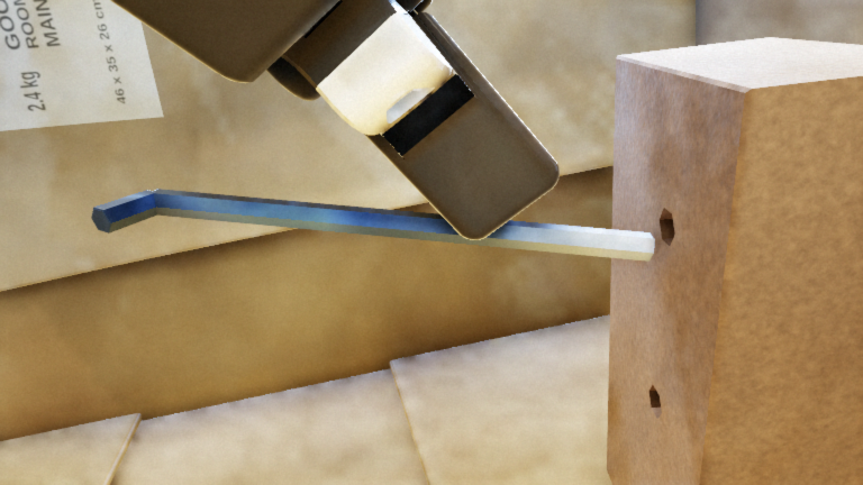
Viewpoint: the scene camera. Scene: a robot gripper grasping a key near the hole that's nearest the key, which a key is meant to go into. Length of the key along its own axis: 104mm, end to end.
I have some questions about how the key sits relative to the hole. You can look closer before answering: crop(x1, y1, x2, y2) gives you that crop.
crop(500, 100, 720, 320)
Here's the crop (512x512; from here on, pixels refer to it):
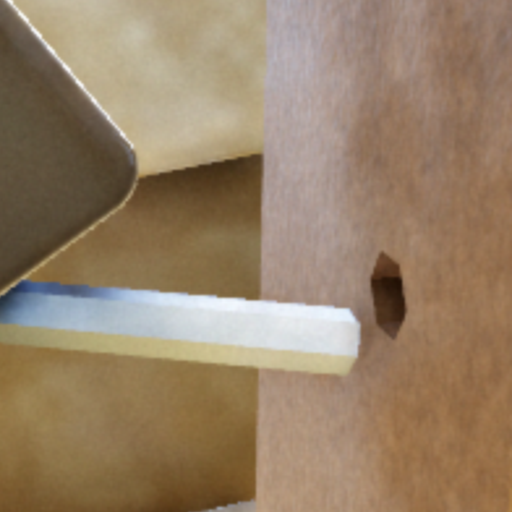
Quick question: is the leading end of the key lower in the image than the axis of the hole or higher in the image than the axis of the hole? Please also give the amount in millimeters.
lower, 3 mm
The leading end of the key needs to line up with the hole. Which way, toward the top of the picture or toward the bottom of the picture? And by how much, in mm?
up, 3 mm
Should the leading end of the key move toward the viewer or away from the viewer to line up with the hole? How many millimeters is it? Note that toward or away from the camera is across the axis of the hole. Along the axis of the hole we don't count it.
toward, 3 mm
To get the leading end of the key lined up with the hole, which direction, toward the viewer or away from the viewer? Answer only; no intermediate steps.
toward
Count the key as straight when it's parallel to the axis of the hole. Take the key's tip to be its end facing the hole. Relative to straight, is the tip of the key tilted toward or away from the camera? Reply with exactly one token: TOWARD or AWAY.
TOWARD
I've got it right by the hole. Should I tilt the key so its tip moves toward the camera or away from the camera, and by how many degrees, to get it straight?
Tip away from the camera, 2°
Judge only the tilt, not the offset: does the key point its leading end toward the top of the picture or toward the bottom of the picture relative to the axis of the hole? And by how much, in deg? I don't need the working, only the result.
down, 11°
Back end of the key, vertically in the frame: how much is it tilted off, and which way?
11°, up
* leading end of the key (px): (350, 342)
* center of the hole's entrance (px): (387, 295)
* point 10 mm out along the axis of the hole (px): (259, 309)
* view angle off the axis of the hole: 69°
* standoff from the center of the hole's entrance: 2 mm
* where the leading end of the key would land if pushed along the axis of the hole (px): (378, 339)
